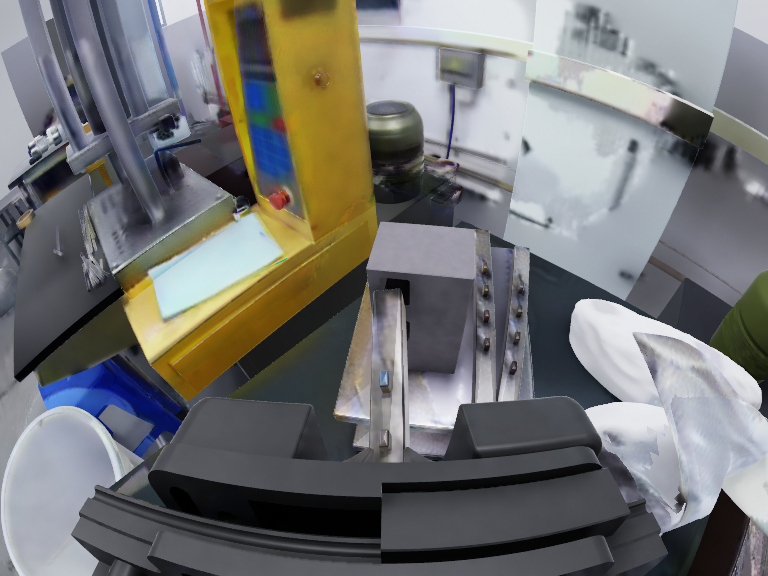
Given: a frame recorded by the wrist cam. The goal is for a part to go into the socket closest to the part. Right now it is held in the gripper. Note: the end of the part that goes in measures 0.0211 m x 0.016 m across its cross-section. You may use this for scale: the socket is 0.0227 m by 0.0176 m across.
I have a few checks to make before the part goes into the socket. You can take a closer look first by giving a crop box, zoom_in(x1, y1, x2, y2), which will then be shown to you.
zoom_in(300, 250, 480, 430)
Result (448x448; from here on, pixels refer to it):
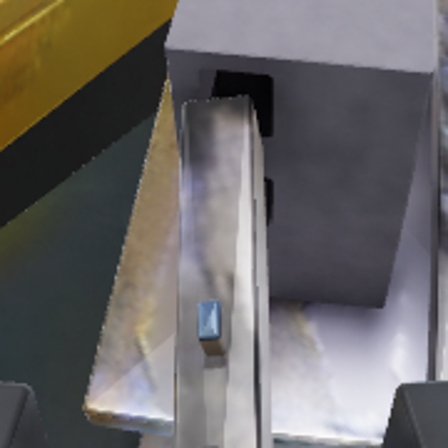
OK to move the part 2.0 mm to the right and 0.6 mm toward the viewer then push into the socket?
Not yet. Swing the part's rear end 10° to the left, pivoting on its leading end. Twist it 7° clockwise, as seen from its rear end. Then make that move, and slide it straight in.
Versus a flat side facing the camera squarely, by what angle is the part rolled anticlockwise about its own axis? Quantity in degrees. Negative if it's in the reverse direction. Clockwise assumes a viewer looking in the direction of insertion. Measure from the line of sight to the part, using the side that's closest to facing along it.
9
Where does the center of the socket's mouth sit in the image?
[236, 104]
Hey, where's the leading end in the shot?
[223, 124]
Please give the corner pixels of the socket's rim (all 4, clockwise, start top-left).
[197, 68], [273, 75], [273, 138], [203, 130]
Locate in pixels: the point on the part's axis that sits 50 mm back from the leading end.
[224, 317]
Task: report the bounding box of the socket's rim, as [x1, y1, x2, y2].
[197, 68, 273, 138]
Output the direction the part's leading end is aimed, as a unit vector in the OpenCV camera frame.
[0.00, -0.76, 0.64]
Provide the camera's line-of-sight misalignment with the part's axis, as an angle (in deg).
52°
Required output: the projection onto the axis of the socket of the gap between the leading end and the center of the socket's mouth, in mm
6.4 mm
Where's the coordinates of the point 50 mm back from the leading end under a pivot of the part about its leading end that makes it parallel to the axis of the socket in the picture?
[181, 311]
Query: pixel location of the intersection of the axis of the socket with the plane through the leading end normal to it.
[232, 124]
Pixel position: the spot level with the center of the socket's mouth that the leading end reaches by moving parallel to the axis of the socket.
[228, 104]
